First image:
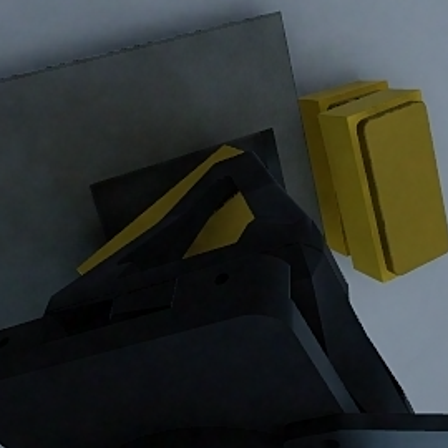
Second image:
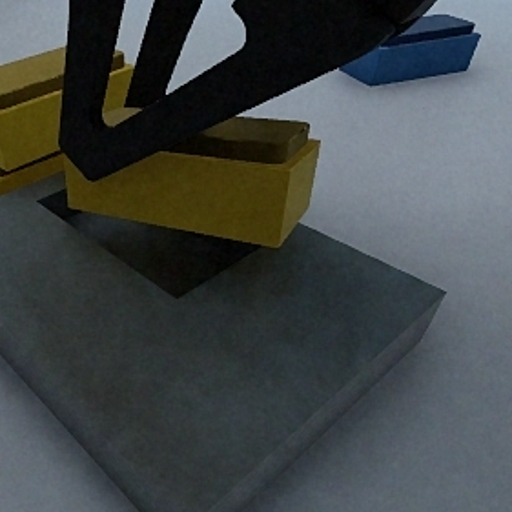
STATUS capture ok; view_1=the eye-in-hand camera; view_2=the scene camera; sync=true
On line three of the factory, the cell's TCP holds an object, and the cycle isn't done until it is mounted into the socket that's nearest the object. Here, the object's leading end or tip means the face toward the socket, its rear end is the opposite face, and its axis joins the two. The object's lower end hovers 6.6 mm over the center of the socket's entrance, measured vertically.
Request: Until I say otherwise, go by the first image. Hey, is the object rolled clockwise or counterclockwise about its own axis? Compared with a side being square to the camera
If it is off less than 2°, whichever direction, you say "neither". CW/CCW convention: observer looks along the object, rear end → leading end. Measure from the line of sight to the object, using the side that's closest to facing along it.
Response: clockwise
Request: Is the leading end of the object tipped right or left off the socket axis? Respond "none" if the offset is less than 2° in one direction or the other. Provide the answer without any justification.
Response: left
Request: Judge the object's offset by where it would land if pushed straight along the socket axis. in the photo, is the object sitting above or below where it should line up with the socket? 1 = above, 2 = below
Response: 2
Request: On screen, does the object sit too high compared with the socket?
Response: No
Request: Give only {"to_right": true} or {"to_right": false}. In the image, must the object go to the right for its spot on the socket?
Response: {"to_right": true}
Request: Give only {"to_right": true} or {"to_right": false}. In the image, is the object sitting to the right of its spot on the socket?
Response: {"to_right": false}
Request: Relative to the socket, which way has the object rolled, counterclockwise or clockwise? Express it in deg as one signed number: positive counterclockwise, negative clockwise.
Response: 21
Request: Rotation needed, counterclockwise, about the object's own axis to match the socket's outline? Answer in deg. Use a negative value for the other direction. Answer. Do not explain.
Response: -21
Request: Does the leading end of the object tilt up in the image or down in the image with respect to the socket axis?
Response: up
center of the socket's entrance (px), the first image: [198, 204]
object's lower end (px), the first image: [177, 237]
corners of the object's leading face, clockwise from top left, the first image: [76, 268], [224, 144], [263, 210], [129, 331]
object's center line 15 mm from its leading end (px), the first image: [198, 252]
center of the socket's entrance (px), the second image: [143, 220]
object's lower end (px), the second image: [186, 208]
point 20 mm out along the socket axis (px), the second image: [141, 159]
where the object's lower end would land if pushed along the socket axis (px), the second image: [185, 227]
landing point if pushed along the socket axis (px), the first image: [171, 233]
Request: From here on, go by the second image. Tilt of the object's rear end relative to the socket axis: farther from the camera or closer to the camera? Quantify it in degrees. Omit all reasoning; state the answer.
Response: farther, 11°
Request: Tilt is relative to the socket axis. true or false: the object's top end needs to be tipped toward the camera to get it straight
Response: true
